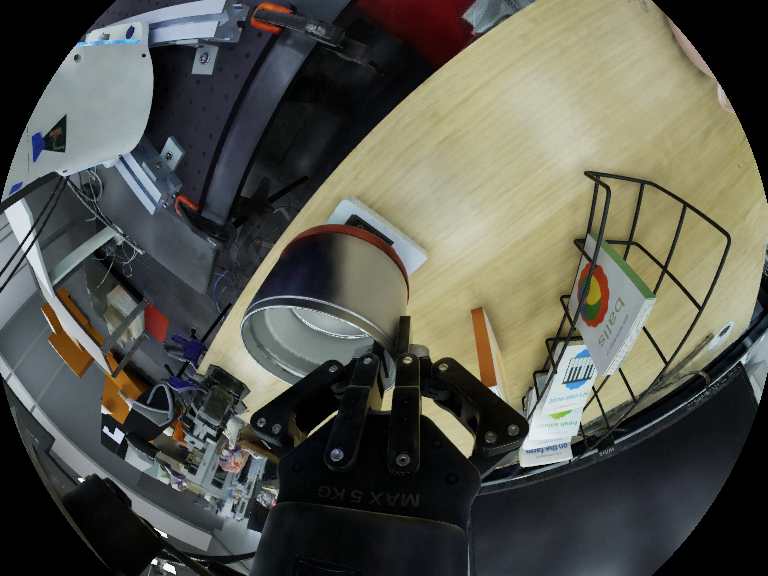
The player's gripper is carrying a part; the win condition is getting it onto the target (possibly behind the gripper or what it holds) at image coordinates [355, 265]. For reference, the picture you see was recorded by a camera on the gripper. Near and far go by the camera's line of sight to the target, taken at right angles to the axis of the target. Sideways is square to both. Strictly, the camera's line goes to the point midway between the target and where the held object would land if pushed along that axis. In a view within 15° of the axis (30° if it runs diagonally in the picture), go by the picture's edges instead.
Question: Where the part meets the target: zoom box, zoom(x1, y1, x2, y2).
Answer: zoom(240, 160, 510, 430)
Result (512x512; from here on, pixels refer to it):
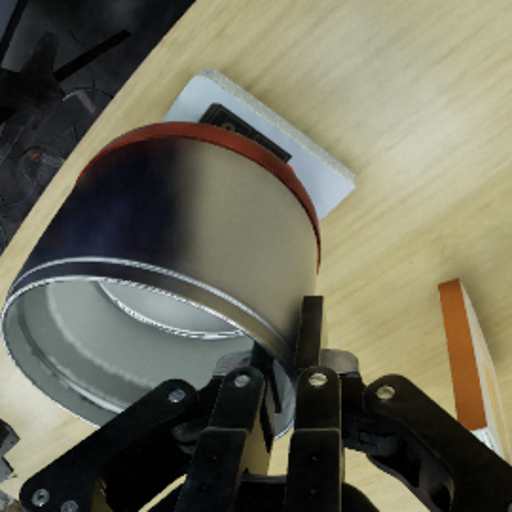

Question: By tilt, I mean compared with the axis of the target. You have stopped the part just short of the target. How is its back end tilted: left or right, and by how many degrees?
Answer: Right, 3°

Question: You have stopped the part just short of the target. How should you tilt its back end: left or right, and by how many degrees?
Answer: Left, 3°

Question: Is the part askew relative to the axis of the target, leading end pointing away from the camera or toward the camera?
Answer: Toward

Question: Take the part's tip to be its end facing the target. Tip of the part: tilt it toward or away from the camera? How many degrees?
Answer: Away, 6°

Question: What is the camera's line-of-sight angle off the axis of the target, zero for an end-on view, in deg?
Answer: 35°

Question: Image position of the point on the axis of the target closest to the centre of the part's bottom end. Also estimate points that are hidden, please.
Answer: (208, 223)

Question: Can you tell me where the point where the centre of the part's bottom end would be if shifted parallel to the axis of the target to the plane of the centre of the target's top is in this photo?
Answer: (207, 203)

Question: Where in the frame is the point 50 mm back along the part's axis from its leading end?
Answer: (167, 309)

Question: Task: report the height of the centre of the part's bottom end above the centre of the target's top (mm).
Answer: 19.5 mm

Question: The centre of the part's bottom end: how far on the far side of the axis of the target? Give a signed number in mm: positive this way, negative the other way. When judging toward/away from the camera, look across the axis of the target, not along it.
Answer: 4.4

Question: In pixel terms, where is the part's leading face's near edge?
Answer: (239, 131)

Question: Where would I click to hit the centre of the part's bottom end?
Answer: (196, 226)

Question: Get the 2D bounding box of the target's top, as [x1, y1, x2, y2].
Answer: [100, 68, 356, 302]

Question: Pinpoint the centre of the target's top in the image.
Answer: (218, 200)

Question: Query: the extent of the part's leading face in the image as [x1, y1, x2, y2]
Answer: [84, 119, 318, 305]
